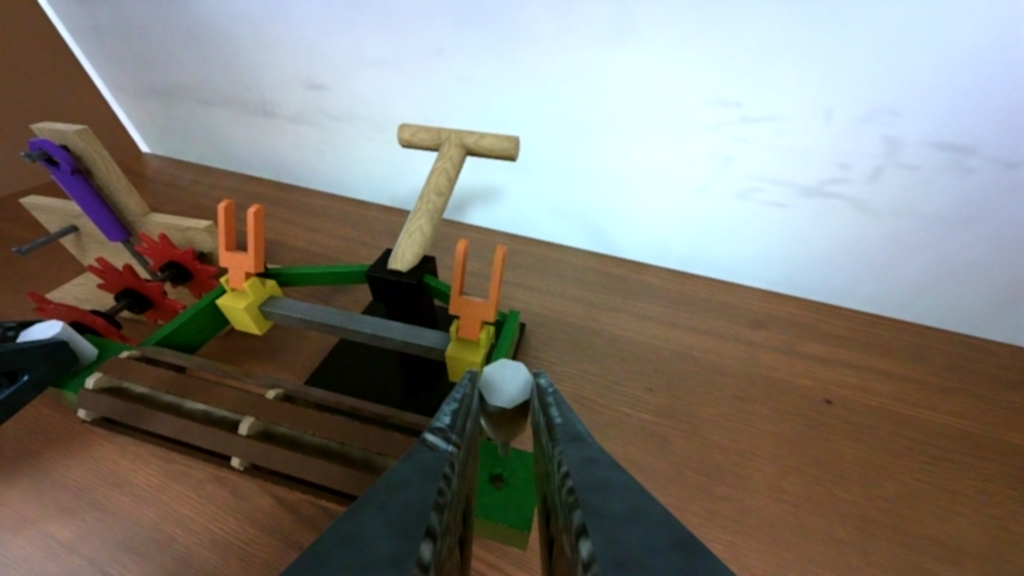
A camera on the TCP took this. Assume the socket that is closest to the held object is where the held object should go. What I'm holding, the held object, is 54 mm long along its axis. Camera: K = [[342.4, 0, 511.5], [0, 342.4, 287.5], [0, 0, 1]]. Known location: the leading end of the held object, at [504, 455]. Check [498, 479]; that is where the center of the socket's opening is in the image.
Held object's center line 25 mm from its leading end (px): [504, 427]
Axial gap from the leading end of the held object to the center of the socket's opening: 13.2 mm
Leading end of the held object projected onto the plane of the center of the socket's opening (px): [503, 469]
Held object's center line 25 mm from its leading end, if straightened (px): [505, 423]
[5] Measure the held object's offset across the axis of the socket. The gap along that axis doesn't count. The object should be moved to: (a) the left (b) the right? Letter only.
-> a
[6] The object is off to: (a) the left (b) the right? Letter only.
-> b
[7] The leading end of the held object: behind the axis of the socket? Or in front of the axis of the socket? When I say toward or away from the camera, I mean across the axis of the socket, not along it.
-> Behind
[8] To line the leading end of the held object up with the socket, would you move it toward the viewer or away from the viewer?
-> Toward
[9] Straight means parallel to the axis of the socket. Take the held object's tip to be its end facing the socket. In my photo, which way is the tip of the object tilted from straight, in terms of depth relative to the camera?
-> Away from the camera
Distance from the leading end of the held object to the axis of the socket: 4.4 mm
